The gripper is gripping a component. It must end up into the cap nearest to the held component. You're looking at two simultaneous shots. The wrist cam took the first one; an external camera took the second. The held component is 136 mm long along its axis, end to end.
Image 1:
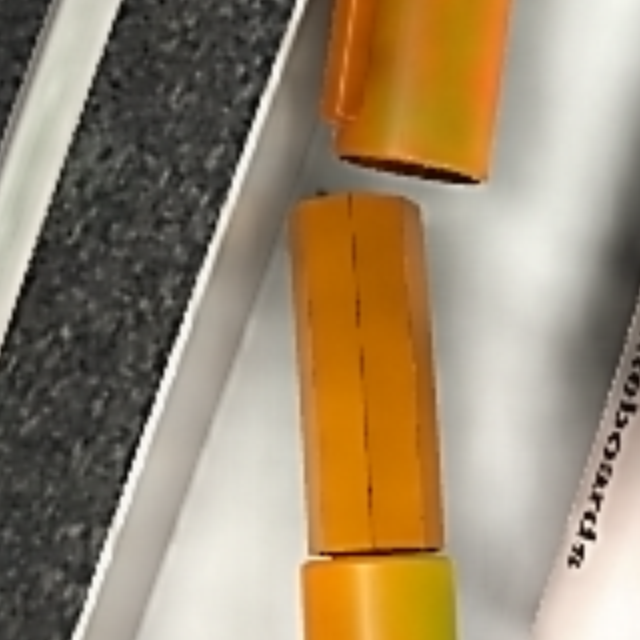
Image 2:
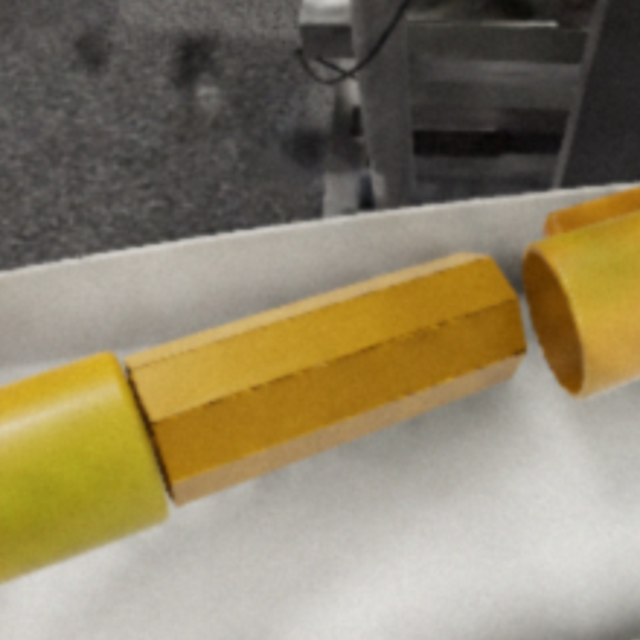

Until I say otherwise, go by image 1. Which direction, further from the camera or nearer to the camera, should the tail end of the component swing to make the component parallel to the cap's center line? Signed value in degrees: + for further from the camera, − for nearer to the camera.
11.9
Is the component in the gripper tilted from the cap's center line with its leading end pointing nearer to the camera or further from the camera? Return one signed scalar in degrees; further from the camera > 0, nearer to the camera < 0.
11.9
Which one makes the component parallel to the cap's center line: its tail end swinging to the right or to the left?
Left
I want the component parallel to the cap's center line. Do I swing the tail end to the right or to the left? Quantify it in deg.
Left, 13.1°
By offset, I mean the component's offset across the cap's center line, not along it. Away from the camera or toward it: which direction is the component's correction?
Toward the camera.
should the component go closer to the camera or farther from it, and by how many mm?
closer to the camera, 0.9 mm
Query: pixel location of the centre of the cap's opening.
(409, 169)
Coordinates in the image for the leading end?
(354, 210)
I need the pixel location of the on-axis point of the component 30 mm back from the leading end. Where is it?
(373, 497)
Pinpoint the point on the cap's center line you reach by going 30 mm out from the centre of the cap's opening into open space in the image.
(361, 453)
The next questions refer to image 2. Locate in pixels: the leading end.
(487, 314)
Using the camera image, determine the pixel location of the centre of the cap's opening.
(552, 323)
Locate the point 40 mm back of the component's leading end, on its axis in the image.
(100, 449)
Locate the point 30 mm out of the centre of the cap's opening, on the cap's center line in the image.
(258, 421)
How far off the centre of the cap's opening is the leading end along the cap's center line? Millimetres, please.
5.1 mm
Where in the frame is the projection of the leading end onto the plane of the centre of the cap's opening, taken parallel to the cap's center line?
(533, 299)
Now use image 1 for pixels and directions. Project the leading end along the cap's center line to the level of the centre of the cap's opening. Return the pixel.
(361, 162)
